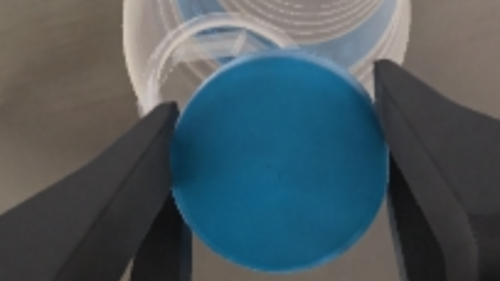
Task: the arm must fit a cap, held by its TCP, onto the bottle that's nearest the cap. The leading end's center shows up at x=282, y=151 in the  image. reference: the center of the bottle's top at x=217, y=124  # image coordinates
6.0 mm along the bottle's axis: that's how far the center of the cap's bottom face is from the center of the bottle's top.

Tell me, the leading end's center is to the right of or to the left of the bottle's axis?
right
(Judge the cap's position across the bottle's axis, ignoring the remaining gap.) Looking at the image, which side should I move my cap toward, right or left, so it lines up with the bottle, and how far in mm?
Left, 11.2 mm
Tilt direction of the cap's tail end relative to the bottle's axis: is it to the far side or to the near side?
near side
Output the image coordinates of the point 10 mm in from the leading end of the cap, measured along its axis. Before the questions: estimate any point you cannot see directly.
x=279, y=163
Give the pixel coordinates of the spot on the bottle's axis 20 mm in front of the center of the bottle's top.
x=195, y=171
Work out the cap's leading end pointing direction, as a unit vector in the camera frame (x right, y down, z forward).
[0.06, -0.17, 0.98]
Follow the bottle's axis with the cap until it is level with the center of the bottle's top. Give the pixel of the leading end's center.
x=285, y=137
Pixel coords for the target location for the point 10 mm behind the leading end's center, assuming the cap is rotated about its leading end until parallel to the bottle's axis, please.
x=275, y=175
